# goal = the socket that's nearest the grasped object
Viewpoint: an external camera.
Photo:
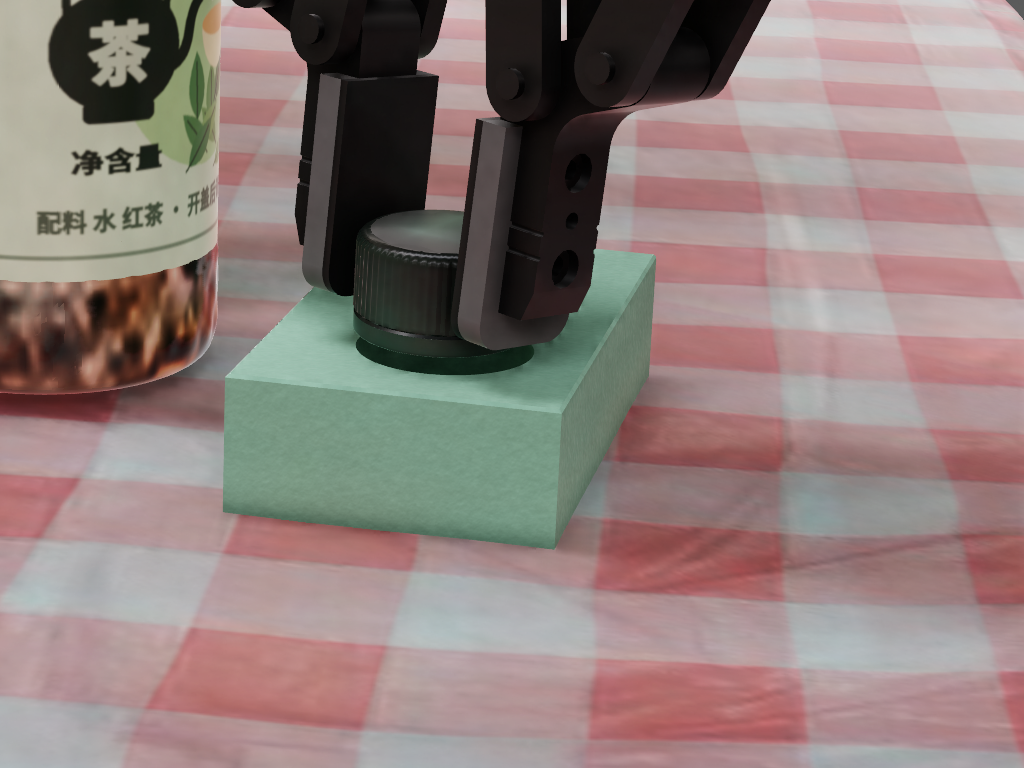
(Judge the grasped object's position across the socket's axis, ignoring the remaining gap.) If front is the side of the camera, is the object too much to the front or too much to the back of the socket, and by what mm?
Too much to the front, 1 mm.
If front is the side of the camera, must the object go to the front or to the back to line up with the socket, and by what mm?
To the back, 1 mm.
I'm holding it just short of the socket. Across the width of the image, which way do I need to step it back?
To the right.
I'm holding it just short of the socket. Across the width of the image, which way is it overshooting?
To the left.
